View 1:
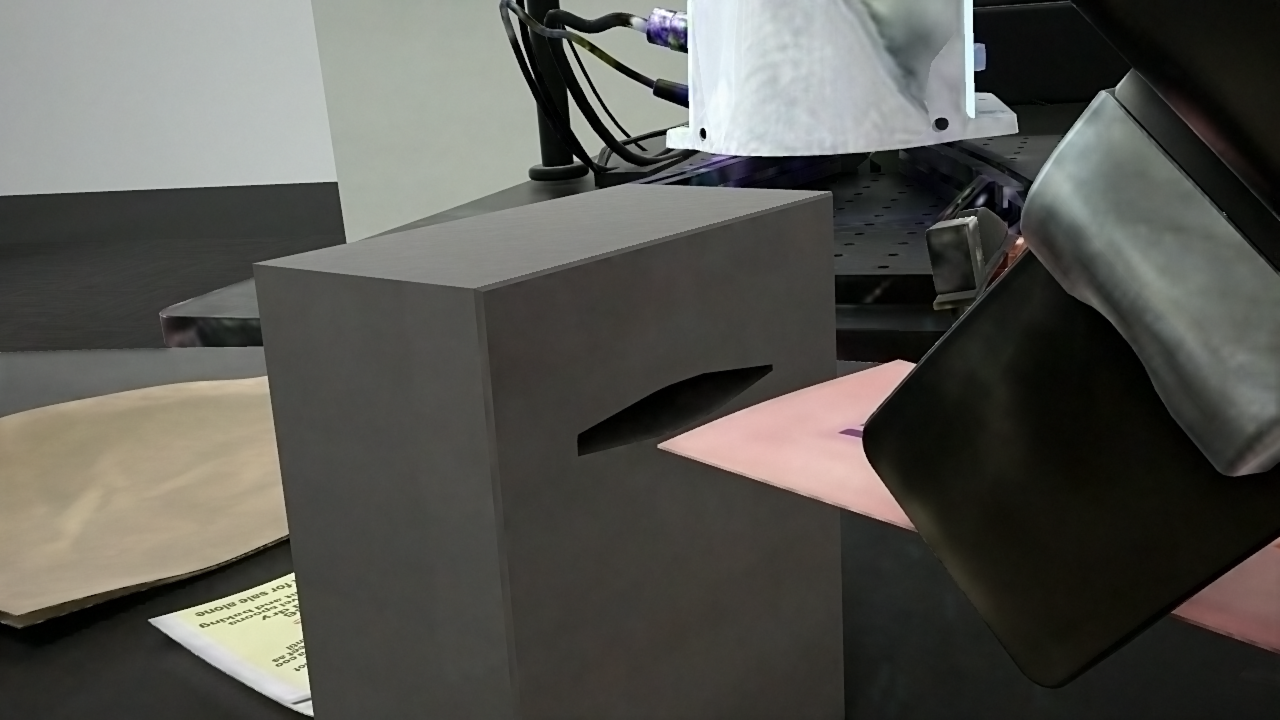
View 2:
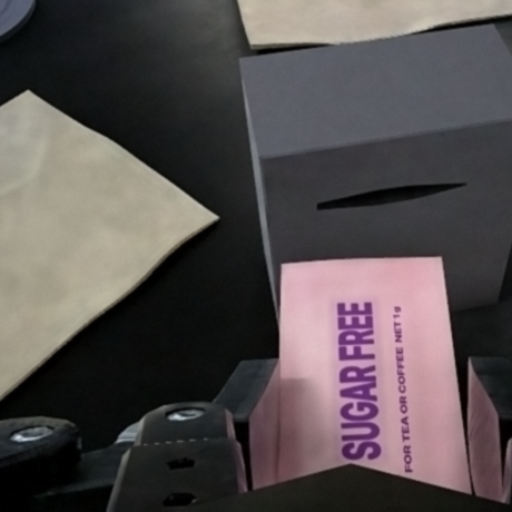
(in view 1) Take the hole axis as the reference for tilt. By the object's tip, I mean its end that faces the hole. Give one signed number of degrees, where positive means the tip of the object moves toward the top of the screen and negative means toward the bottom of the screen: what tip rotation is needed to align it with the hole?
-6
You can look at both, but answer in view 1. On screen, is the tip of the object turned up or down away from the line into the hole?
up
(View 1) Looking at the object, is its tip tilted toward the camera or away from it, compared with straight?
away
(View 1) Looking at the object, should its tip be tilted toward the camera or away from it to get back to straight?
toward
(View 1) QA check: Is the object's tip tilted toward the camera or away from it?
The tip is tilted 9° away from the camera.
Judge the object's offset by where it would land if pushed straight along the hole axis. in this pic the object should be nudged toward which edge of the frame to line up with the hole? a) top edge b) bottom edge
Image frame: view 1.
b
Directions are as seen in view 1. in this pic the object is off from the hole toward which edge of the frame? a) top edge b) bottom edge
a
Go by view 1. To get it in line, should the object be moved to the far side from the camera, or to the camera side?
To the far side from the camera, 15 mm.
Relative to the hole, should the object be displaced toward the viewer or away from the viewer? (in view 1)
Away from the viewer
